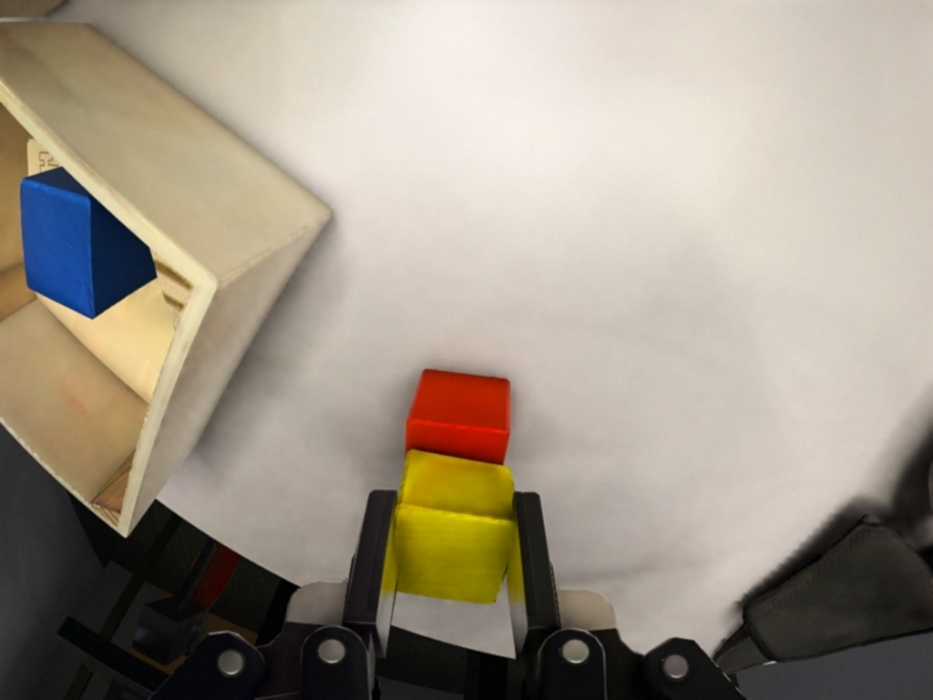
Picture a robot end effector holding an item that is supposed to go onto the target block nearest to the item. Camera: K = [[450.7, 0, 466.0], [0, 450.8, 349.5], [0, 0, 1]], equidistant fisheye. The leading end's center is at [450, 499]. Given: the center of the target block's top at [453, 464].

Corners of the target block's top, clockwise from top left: [404, 419], [510, 432], [496, 502], [403, 490]
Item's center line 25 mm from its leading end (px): [449, 554]
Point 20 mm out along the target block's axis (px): [445, 515]
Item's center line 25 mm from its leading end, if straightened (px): [440, 567]
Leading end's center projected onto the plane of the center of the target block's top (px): [452, 485]
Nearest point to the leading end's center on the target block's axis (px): [451, 477]
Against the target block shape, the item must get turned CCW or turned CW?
CCW
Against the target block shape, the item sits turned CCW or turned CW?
CW
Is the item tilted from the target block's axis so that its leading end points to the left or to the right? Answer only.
Left
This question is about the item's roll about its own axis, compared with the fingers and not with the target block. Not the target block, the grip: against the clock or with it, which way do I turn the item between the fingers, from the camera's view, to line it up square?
against
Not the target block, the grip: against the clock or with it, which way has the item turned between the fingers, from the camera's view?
with
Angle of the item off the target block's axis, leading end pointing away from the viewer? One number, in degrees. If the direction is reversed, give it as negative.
13.7
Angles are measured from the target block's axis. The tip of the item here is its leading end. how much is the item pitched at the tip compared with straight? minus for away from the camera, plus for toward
-13.7°
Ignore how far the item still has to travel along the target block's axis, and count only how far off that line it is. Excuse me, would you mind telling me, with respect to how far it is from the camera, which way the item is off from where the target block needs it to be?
Too far from the camera
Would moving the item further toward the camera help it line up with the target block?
Yes
